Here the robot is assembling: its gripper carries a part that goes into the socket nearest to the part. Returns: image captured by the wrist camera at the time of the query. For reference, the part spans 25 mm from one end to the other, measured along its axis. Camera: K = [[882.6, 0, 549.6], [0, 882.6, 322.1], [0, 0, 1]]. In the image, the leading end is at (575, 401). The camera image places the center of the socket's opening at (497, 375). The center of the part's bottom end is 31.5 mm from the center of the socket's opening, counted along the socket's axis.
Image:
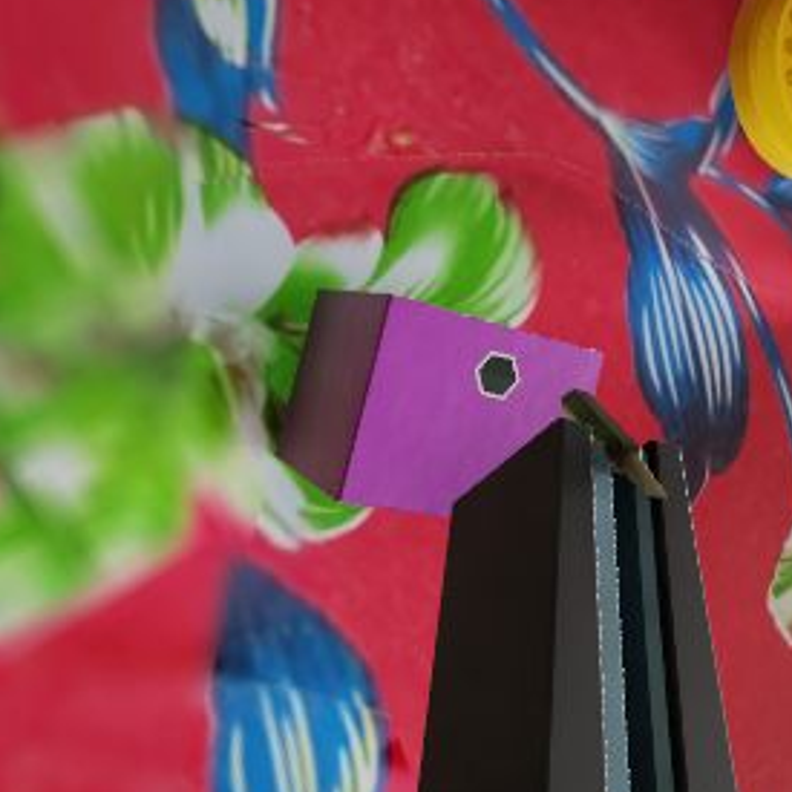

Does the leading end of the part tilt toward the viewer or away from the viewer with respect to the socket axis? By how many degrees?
6° away

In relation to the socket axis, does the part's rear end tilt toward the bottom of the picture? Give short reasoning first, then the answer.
Leading end at (575, 401)
20 mm back along its center line: (638, 472)
If it were straight, that would be at (669, 424)
The difference has a component of 54.5 px toward the bottom of the picture
At about 8.89 px/mm, that's 54.5 / 8.89 = 6.1 mm
Its rear end leans asin(6.1 / 20) = 18° that way, so its leading end points toward the top of the picture
Final answer: yes

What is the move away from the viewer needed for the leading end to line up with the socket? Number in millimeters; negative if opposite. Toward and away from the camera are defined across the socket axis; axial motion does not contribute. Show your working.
Leading end at (575, 401), socket at (497, 375)
Gap along the axis ≈ 31.5 mm
Pushed straight in, it lands at (472, 376)
Its miss has a component of 24.5 px toward the viewer
Scale that way ≈ 5.4 px/mm
Offset = 24.5 / 5.4 = 4.5 mm
Final answer: +4.5
